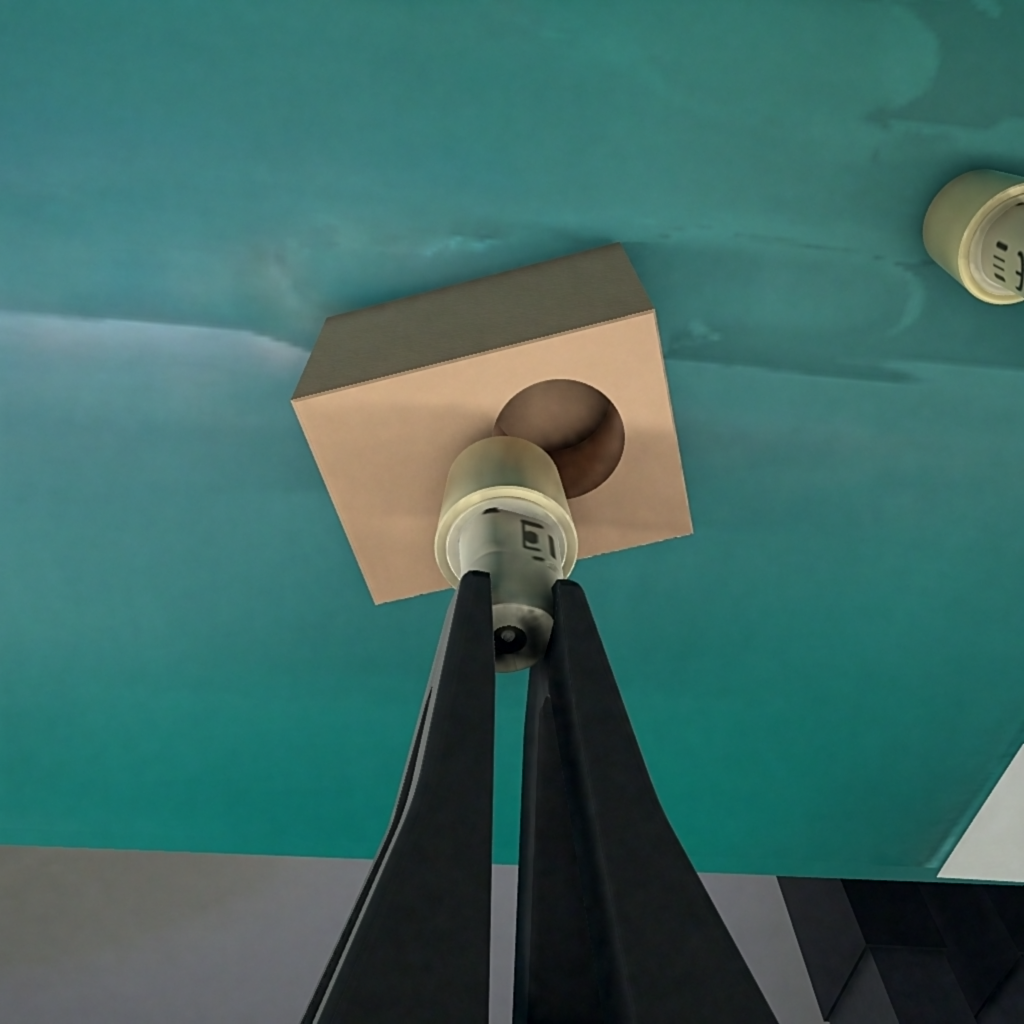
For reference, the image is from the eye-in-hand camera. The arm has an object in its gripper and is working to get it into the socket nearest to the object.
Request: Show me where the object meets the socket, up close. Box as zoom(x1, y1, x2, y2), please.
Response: zoom(290, 310, 680, 700)
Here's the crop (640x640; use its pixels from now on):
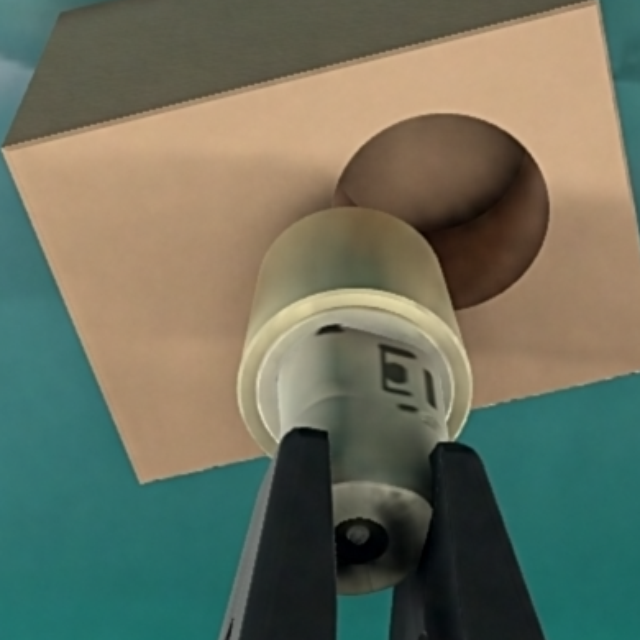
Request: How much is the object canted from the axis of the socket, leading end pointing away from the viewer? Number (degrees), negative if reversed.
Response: -1
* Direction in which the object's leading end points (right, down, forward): [-0.03, -0.53, 0.85]
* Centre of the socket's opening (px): (440, 216)
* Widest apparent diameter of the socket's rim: 219 px
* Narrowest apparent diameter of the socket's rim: 197 px
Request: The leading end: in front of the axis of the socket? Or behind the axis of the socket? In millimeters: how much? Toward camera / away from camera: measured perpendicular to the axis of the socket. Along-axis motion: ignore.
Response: Behind, 4 mm
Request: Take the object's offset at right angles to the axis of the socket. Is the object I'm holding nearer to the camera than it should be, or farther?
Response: It's farther than it should be.
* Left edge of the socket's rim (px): (330, 228)
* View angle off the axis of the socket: 27°
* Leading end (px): (350, 290)
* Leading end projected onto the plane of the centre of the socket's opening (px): (349, 260)
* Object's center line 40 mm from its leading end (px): (361, 533)
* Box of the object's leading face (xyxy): [256, 205, 443, 369]
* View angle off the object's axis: 30°
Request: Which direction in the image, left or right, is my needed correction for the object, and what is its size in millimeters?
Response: Right, 10 mm
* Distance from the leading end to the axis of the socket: 11 mm
